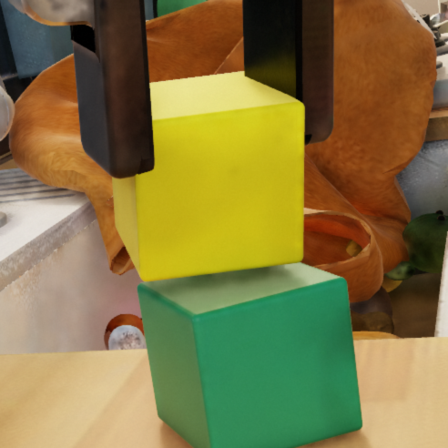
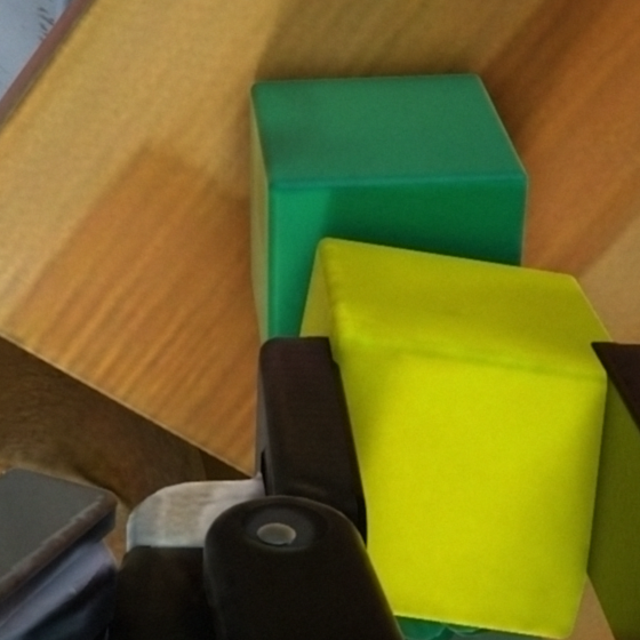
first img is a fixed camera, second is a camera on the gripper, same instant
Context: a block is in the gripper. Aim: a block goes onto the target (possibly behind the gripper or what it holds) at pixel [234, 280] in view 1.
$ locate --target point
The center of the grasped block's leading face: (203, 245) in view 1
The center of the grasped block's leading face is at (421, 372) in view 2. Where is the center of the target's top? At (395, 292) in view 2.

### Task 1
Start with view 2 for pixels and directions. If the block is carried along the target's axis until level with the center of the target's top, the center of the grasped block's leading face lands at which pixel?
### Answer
(413, 343)
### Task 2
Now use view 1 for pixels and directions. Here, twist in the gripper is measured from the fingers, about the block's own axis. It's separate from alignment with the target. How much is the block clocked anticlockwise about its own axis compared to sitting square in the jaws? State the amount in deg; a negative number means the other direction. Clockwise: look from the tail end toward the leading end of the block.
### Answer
-8
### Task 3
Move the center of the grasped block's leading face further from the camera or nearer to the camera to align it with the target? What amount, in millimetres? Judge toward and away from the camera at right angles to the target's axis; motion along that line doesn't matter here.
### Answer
Nearer, 6 mm
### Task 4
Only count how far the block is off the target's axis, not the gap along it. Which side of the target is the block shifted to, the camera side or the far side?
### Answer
The far side, 6 mm.
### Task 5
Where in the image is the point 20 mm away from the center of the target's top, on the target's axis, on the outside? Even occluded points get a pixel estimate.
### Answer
(220, 174)
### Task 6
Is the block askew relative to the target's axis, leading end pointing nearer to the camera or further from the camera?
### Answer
Further
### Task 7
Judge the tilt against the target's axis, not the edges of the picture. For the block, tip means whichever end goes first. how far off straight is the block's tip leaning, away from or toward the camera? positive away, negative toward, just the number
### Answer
+8°
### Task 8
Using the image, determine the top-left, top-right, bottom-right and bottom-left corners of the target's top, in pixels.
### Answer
(135, 282), (269, 249), (347, 277), (193, 316)
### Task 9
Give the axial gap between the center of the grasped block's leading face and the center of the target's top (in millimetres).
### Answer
6 mm
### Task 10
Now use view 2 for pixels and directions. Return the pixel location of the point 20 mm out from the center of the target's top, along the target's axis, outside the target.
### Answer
(424, 390)
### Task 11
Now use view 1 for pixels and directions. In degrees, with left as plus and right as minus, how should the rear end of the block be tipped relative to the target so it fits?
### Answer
+6°
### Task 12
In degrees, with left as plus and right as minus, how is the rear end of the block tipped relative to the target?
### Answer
-6°
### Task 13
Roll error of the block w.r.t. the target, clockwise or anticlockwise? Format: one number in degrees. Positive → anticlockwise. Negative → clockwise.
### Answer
-11
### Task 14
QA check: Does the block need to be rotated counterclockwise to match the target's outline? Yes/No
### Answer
Yes
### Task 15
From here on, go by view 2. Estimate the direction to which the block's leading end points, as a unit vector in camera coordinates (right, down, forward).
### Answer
[0.01, -0.31, 0.95]
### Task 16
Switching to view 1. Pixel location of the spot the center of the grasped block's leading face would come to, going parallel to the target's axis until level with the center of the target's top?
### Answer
(207, 275)
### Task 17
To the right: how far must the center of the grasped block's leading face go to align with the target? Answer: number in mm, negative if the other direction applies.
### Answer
5
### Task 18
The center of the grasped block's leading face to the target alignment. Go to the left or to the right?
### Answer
Right
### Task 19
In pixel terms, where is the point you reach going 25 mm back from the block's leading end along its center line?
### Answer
(199, 117)
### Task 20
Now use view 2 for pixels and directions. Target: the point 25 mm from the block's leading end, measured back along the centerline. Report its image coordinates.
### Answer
(453, 474)
